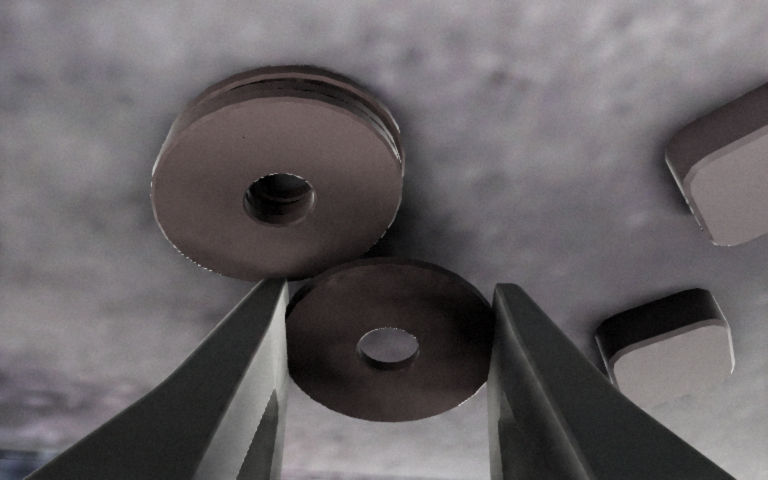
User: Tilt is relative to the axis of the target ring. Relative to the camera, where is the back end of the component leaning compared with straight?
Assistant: Toward the camera
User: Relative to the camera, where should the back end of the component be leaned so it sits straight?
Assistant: Away from the camera
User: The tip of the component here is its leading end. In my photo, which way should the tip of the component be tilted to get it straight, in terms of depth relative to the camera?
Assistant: Toward the camera
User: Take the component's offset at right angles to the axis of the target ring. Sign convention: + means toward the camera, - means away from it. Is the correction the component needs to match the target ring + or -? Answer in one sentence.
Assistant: The correction is +.
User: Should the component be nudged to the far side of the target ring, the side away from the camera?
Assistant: No
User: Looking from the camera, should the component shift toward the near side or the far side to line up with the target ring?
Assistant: Near side
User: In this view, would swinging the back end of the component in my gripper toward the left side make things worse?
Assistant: Yes
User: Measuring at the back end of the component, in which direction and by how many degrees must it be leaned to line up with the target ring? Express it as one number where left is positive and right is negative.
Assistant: -9°
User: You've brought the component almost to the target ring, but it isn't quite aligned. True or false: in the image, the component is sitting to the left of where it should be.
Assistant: False
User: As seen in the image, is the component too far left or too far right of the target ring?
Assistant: Too far right
